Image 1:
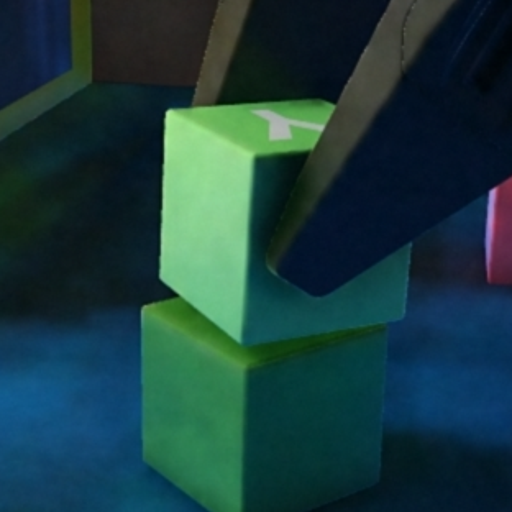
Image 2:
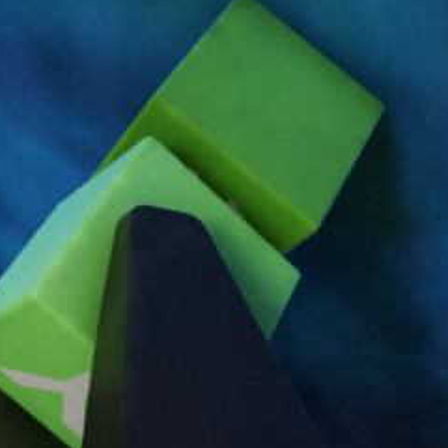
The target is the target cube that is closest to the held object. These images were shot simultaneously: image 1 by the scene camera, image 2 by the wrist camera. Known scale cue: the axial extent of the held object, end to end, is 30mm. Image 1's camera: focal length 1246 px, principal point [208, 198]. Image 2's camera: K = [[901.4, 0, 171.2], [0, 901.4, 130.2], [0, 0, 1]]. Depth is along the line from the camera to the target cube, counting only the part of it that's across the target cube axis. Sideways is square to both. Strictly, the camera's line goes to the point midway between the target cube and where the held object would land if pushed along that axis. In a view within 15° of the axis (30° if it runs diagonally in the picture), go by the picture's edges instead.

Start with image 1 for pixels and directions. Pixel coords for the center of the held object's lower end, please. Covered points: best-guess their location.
[278, 299]
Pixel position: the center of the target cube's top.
[263, 313]
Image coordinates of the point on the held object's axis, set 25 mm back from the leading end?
[288, 153]
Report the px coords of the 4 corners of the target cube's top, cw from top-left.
[138, 304], [277, 268], [391, 323], [246, 367]
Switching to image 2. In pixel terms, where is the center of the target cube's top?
[190, 209]
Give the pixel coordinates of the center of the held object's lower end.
[173, 235]
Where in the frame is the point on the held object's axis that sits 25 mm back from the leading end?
[89, 366]
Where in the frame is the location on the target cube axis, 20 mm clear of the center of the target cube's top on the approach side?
[122, 305]
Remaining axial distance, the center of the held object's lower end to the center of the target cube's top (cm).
0.3 cm
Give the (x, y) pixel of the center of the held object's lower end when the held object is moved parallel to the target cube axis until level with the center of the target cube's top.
[184, 220]
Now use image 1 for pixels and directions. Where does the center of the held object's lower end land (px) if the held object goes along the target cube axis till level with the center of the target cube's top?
[277, 319]
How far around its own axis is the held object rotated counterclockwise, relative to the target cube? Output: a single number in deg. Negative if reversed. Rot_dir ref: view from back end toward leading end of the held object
-9
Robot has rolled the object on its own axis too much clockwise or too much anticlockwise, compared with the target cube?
clockwise
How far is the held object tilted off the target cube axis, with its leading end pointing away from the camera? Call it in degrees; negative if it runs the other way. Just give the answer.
0
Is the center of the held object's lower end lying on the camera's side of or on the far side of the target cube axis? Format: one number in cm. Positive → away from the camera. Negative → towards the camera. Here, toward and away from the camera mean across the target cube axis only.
-0.2
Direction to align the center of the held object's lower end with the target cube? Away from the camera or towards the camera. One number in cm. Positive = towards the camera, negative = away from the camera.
-0.2
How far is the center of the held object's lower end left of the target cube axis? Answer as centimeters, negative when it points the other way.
-0.2
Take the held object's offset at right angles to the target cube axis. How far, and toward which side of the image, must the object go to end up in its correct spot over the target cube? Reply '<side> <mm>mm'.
left 2mm
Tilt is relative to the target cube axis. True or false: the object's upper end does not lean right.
false
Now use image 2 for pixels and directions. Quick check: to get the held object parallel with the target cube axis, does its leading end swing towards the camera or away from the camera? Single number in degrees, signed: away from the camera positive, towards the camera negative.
1
